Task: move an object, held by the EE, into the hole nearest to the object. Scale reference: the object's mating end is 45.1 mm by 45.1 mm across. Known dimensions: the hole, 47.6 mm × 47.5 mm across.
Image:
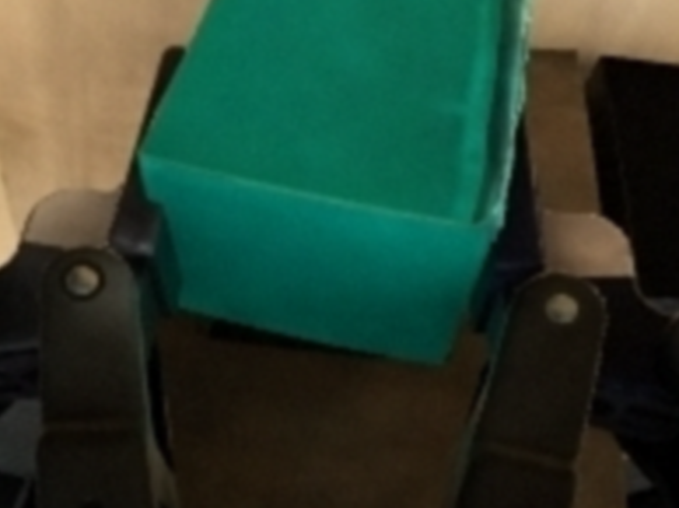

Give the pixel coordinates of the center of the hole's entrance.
(336, 243)

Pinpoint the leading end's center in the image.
(340, 226)

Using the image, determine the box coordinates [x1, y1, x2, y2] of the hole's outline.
[193, 137, 456, 361]

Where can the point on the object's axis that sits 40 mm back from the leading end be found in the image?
(353, 79)

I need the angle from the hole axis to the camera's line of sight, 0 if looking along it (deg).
30°

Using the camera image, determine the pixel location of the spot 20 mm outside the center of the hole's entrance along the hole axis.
(343, 189)

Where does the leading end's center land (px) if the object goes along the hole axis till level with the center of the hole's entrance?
(334, 280)

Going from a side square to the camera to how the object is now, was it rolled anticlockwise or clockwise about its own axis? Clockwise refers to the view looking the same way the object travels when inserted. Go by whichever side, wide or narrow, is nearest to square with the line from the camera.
Clockwise

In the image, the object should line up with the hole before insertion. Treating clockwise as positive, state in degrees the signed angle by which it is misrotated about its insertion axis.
+8°

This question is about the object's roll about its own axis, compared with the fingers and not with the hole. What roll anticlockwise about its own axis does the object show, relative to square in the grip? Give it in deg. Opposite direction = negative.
-10

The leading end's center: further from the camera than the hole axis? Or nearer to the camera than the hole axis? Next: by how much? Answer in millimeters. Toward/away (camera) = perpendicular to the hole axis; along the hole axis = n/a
Nearer, 8.2 mm

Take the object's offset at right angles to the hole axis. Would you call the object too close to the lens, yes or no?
Yes

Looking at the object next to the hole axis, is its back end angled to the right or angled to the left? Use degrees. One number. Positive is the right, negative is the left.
-1
